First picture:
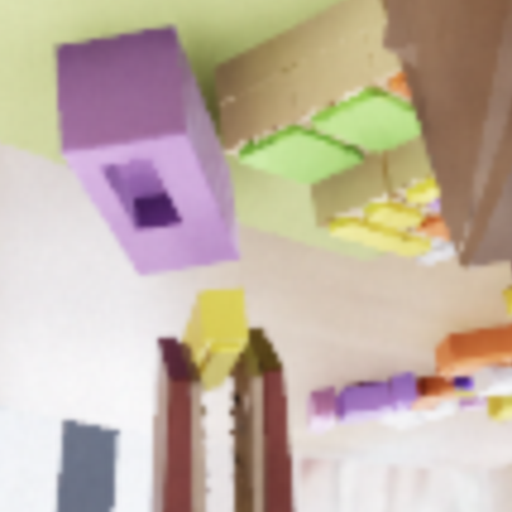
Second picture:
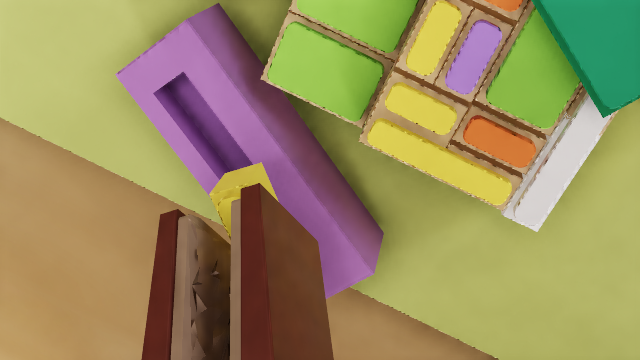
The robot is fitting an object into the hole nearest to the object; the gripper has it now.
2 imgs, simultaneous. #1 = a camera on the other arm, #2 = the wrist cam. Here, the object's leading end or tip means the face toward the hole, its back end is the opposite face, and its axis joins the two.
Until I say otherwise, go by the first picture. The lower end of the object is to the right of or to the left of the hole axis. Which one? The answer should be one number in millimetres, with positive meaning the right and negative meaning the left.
9.9
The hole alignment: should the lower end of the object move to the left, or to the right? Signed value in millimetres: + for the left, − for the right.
9.9
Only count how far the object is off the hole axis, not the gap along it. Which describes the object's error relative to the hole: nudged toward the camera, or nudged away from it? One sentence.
It's nudged away from the camera.
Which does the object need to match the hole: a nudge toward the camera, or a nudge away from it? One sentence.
It needs a nudge toward the camera.
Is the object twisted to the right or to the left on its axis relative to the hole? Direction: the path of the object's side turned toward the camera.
right
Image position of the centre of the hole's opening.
[143, 196]
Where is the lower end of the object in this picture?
[210, 314]
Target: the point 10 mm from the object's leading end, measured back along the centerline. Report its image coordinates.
[215, 365]
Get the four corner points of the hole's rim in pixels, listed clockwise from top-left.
[99, 166], [150, 158], [183, 223], [136, 230]
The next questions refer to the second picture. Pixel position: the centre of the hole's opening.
[215, 144]
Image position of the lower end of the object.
[274, 239]
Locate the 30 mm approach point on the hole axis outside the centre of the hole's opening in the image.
[161, 202]
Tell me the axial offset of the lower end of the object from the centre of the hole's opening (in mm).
18.1
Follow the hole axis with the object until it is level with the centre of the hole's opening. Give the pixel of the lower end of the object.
[295, 201]
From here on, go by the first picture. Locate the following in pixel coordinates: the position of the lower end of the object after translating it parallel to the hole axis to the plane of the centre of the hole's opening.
[200, 227]
